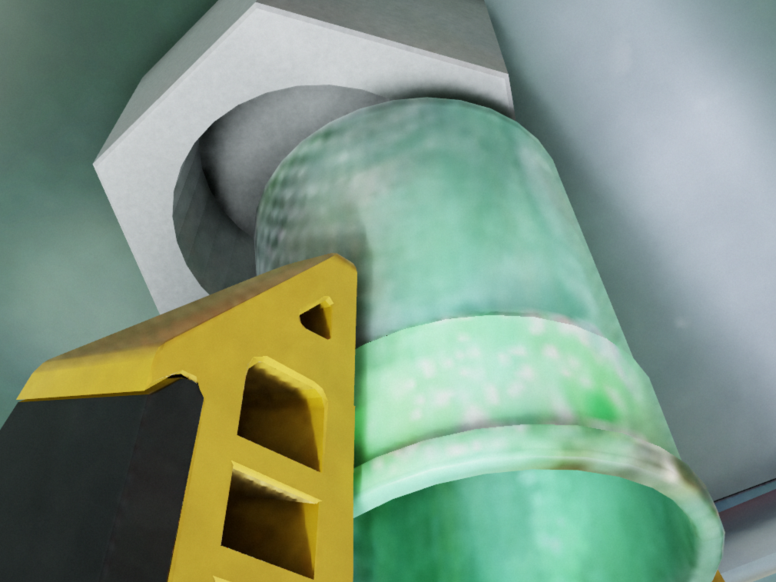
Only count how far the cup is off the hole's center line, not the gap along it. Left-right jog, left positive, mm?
16.1 mm

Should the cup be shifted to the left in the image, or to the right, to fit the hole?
It should be shifted to the left.

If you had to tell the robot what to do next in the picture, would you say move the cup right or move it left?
I'd say move it left.

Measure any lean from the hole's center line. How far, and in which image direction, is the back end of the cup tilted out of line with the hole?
7° to the right

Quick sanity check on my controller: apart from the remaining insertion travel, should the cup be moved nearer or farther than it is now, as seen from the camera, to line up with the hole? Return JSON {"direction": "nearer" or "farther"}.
{"direction": "farther"}

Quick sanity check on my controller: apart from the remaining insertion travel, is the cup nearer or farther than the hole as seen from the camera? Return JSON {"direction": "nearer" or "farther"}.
{"direction": "nearer"}

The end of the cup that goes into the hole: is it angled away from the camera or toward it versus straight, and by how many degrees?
Toward the camera, 7°

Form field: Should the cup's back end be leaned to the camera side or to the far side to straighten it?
The back end should be leaned 7° to the camera side.
